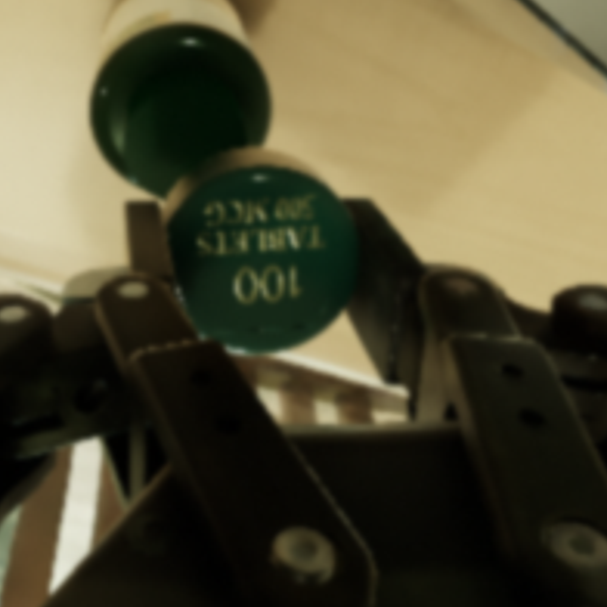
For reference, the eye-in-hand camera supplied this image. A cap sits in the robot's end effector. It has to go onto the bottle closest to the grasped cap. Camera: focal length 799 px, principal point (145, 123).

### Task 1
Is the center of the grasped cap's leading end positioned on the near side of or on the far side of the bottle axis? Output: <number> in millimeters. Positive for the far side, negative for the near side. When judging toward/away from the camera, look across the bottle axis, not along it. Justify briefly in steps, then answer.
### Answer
Leading end at (249, 236), bottle at (185, 147)
Gap along the axis ≈ 32.2 mm
Pushed straight on, it lands at (233, 174)
Its miss has a component of 35.7 px to the far side
Scale that way ≈ 3.73 px/mm
Offset = 35.7 / 3.73 = 9.6 mm
Answer: 9.6

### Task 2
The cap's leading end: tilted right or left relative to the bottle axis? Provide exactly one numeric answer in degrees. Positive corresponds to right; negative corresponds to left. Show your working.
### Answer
Leading end at (249, 236)
10 mm back along its center line: (257, 255)
If it were straight, that would be at (255, 260)
The difference has a component of 2.0 px right
At about 5.06 px/mm, that's 2.0 / 5.06 = 0.4 mm
Its tail end leans asin(0.4 / 10) = 2° that way, so its leading end points left
Answer: -2

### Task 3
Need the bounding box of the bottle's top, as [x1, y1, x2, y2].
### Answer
[122, 87, 248, 203]

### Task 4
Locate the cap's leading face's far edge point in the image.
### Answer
(265, 319)

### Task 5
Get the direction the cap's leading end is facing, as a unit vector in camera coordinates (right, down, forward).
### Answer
[-0.02, -0.25, 0.97]

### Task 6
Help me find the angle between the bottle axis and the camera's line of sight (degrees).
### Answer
22 deg

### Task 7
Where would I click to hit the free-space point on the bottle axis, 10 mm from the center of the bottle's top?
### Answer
(187, 163)

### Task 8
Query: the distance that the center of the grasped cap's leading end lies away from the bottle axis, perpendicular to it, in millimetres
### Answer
14.2 mm
